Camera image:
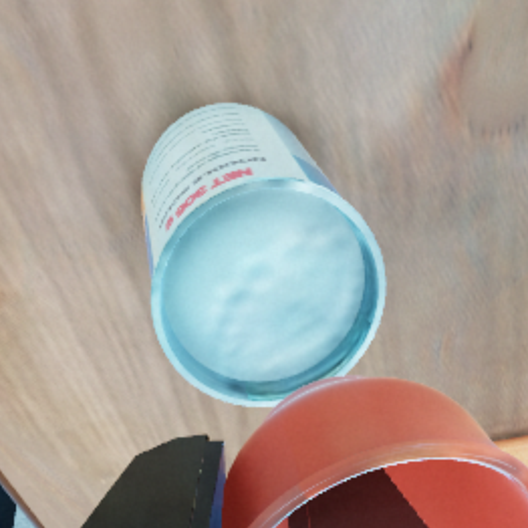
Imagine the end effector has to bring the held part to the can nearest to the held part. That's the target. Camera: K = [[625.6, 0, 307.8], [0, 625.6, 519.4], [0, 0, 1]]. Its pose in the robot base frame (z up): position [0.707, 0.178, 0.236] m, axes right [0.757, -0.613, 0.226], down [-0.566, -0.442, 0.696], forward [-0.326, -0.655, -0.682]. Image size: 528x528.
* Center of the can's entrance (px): [272, 308]
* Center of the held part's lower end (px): [331, 443]
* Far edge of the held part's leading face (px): [353, 496]
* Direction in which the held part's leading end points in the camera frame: [-0.23, -0.69, 0.69]
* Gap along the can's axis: 74.9 mm
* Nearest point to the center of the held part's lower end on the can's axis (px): [347, 492]
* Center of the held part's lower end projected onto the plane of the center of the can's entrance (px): [258, 263]
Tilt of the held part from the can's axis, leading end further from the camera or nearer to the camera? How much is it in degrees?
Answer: 0°
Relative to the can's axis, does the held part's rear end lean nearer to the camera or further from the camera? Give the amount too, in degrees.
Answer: 0°
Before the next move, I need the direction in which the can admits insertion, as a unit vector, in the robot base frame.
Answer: [0.00, 0.00, -1.00]
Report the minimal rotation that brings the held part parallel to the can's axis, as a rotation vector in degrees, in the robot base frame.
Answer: [0, -1, 0]
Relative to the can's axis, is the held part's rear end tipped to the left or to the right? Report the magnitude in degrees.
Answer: 0°
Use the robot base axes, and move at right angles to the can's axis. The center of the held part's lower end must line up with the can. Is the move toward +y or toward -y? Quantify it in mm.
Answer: -y, 11.8 mm
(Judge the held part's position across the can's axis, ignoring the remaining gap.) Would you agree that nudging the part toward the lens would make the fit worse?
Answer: Yes
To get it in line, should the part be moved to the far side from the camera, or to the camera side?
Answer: To the far side from the camera, 12.9 mm.
